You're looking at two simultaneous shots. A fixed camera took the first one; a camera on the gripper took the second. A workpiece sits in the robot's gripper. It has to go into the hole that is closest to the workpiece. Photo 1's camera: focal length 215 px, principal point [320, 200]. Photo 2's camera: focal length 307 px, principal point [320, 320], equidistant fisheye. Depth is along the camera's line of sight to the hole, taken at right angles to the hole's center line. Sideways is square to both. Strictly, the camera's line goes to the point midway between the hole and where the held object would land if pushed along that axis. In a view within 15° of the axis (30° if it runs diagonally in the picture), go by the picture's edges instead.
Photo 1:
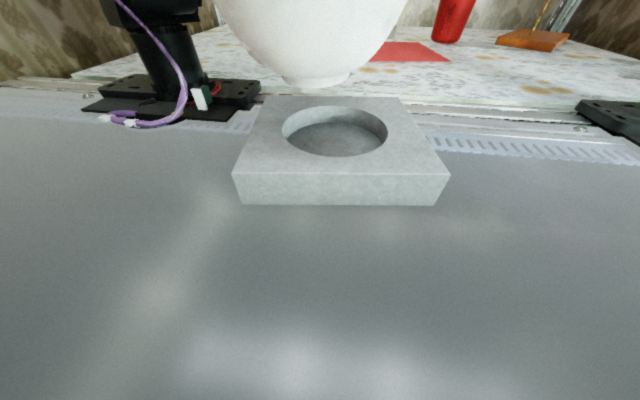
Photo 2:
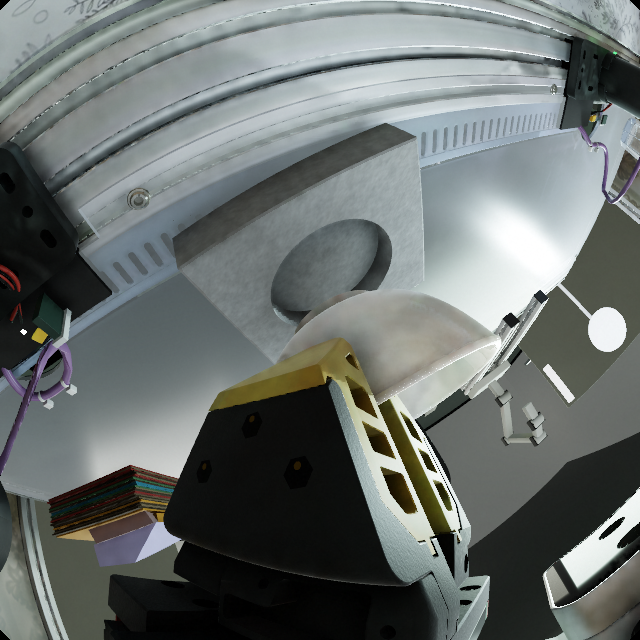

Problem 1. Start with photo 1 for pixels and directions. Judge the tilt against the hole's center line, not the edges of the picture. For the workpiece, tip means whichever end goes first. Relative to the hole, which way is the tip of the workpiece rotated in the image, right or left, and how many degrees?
Right, 3 degrees
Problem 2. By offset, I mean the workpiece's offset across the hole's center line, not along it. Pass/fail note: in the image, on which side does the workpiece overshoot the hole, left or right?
Left
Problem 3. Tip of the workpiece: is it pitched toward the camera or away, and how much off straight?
Away, 5°
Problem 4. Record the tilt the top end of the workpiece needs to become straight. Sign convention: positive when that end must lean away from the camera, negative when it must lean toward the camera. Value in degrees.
5°
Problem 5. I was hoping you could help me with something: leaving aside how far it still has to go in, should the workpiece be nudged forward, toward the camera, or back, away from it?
forward
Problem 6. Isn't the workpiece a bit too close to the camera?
No
